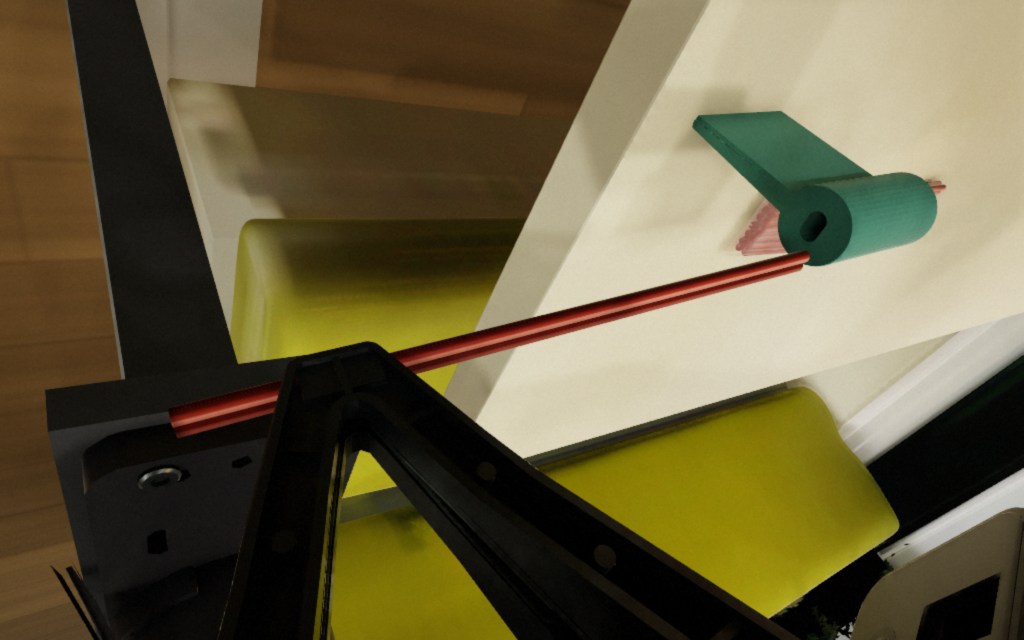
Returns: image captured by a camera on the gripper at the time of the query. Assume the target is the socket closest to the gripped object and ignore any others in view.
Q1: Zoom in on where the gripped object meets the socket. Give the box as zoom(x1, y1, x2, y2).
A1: zoom(680, 120, 880, 320)
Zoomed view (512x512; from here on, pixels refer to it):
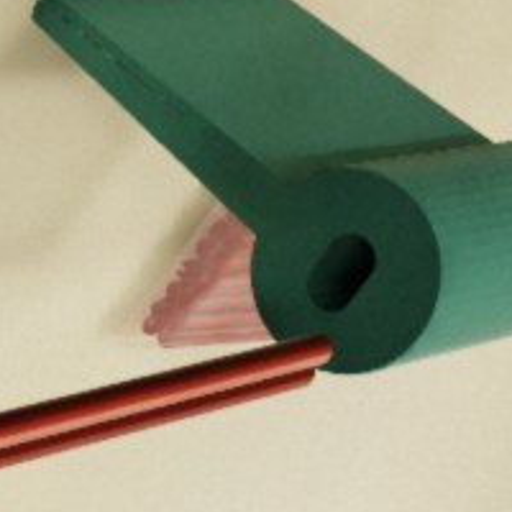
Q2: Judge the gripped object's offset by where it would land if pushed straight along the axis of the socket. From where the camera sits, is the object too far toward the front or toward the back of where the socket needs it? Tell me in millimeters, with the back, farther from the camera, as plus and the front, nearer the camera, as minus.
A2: -2.4 mm
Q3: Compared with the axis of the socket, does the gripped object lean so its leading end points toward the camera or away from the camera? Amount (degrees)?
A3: toward, 3°
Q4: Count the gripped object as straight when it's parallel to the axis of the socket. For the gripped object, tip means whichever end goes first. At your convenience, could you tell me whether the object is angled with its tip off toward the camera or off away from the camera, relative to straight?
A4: Toward
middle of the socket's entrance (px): (340, 272)
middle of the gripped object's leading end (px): (309, 360)
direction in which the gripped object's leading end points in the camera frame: [0.88, -0.22, 0.42]
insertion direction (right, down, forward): [0.86, -0.20, 0.47]
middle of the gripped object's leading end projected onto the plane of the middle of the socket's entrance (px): (379, 343)
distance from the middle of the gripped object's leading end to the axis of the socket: 7.7 mm
